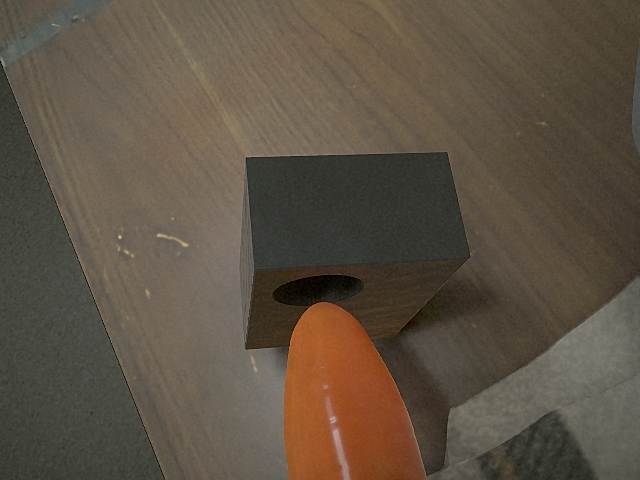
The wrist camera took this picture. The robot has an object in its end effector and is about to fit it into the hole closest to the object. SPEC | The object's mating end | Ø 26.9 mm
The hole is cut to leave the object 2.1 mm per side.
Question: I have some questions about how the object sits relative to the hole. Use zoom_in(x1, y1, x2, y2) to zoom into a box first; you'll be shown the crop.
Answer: zoom_in(190, 180, 490, 480)
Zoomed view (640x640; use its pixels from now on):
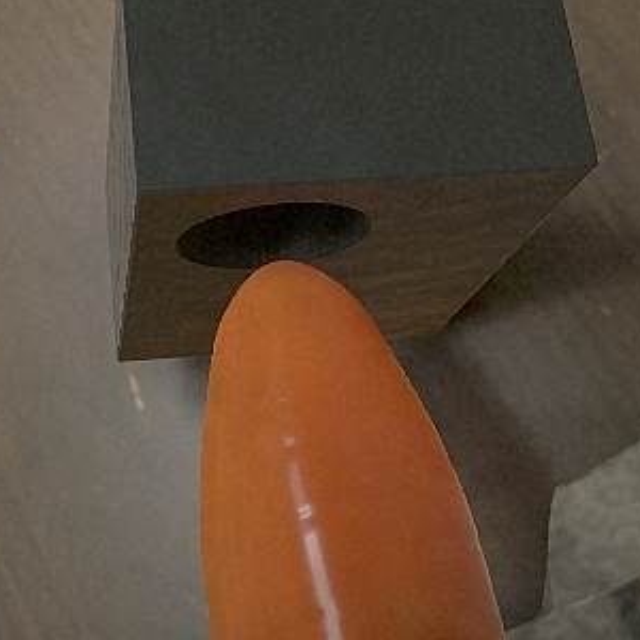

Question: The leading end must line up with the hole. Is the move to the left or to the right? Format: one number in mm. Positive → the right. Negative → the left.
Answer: 0.1

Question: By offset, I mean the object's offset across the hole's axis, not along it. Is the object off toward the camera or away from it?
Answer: toward

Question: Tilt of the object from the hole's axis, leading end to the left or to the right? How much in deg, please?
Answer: left, 5°

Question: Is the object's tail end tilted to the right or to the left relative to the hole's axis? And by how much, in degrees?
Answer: right, 5°

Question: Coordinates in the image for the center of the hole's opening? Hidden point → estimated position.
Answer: (273, 237)

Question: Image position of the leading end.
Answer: (276, 263)

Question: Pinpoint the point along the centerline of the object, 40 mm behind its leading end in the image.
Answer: (335, 535)

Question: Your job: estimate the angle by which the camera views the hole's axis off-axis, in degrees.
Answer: 72°

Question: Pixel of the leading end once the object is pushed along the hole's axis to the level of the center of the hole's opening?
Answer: (271, 227)

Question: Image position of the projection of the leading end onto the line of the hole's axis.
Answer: (277, 272)

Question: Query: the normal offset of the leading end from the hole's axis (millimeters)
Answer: 4.8 mm
